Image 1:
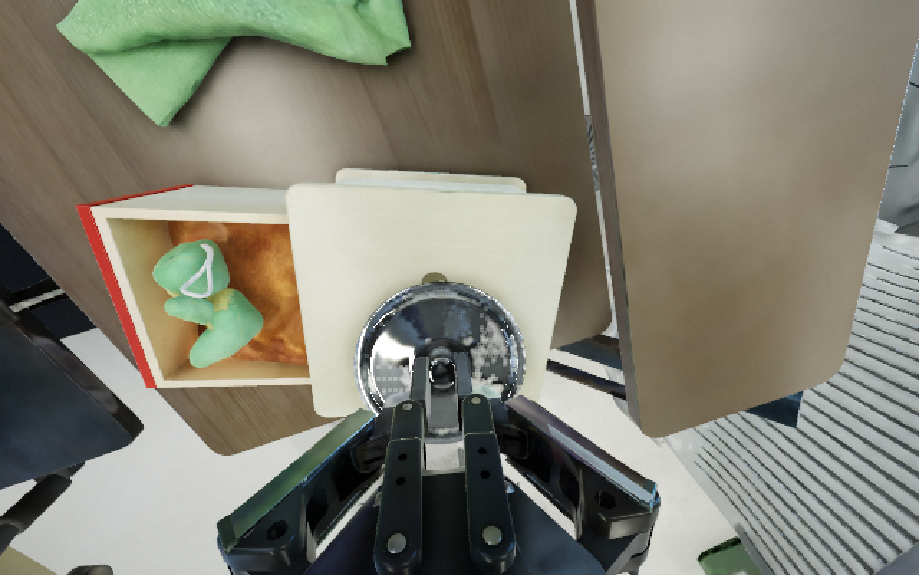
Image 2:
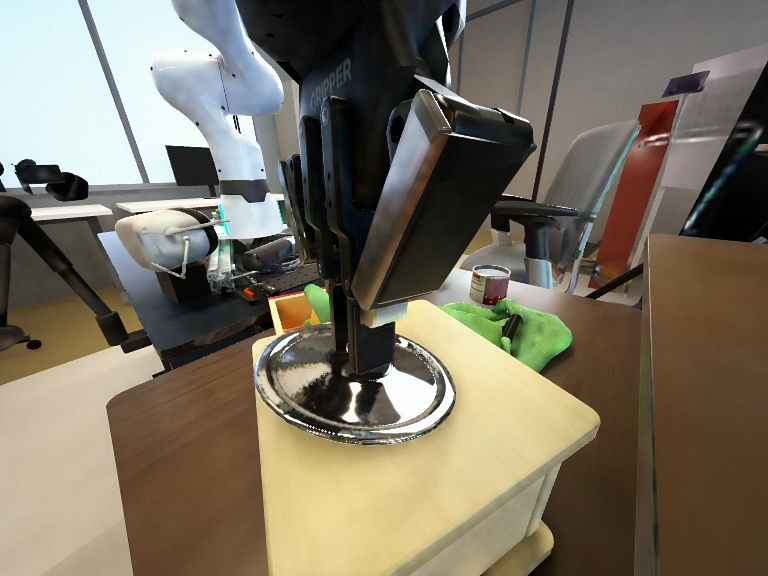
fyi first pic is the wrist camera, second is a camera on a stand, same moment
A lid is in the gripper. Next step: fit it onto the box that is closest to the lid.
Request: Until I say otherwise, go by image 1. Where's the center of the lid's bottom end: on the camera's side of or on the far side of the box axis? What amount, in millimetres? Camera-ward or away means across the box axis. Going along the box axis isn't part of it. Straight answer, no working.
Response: Far side, 22.5 mm
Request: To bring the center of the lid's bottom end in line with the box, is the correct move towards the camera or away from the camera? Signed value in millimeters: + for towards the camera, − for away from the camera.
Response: 22.5
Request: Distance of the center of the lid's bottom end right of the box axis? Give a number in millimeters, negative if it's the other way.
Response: 1.3
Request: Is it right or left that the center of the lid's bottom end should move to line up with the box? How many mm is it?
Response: Left, 1.3 mm
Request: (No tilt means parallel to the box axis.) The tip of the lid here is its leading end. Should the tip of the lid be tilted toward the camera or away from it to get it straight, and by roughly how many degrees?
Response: Toward the camera, 14°
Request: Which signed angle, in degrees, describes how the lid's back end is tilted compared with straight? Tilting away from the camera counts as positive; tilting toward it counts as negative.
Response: -14°
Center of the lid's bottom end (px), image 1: (441, 365)
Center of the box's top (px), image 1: (434, 319)
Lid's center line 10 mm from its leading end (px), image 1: (442, 372)
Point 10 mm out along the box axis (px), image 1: (435, 328)
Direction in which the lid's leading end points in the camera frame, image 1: [-0.09, -0.17, 0.98]
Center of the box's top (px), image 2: (393, 371)
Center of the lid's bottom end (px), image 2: (359, 367)
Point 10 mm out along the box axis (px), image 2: (393, 357)
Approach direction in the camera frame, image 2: [0.02, 0.92, 0.39]
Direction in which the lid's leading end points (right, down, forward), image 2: [-0.18, 0.95, 0.25]
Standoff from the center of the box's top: 14.5 mm
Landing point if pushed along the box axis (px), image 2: (360, 388)
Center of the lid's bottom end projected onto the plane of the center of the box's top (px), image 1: (440, 350)
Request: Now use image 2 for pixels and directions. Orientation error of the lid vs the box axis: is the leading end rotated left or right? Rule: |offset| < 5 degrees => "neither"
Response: Left
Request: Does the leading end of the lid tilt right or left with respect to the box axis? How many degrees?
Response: Left, 12 degrees
